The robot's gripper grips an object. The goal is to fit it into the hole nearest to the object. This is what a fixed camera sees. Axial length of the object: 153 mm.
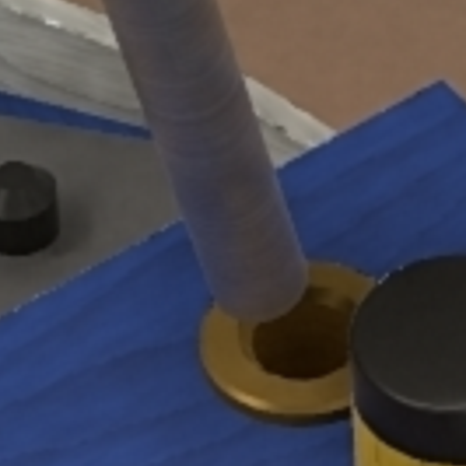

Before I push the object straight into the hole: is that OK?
Not yet. Tilt the object's top 8° right and 14° to the far side, pivoting on its bottom. Shift the object 0.003 m right and 0.002 m to the near side. Then guide it straight in.

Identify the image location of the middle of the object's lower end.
(262, 289)

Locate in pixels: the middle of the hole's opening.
(303, 332)

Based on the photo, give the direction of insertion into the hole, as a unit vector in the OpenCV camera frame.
[0.04, 0.65, 0.76]

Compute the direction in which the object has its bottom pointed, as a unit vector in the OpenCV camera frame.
[0.16, 0.44, 0.88]

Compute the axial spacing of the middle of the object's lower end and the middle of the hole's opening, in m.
0.003 m

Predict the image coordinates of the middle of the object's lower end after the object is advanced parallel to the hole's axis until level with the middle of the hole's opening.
(265, 319)
